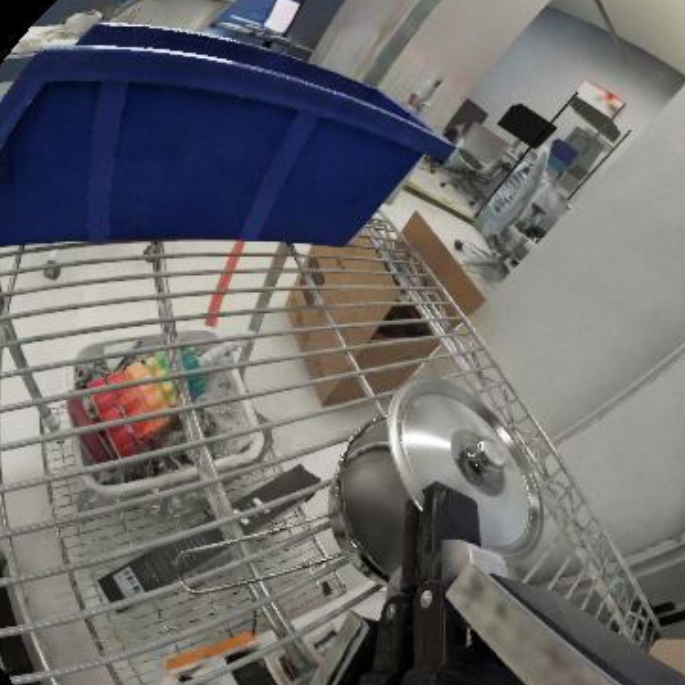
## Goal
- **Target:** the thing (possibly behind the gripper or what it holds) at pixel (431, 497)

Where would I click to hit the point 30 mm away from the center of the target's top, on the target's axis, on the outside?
[470, 475]
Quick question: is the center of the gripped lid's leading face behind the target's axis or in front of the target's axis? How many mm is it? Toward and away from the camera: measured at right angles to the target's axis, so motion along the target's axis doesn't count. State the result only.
5.5 mm behind
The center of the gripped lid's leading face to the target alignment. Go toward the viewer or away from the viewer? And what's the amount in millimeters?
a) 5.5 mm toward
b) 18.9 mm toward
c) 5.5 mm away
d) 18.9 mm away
a
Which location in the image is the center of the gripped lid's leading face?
[472, 466]
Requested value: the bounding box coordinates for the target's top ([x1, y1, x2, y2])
[336, 412, 503, 596]
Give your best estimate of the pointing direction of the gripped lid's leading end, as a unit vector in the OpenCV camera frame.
[-0.62, 0.63, 0.47]
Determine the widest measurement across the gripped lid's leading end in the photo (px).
185
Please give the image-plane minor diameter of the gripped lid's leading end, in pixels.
102
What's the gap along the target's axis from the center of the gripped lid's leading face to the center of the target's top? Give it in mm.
29.1 mm
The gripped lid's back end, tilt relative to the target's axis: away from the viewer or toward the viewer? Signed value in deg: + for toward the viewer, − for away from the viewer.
-10
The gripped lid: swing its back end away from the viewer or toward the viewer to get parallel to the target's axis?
Toward
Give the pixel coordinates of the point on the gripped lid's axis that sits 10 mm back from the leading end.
[488, 455]
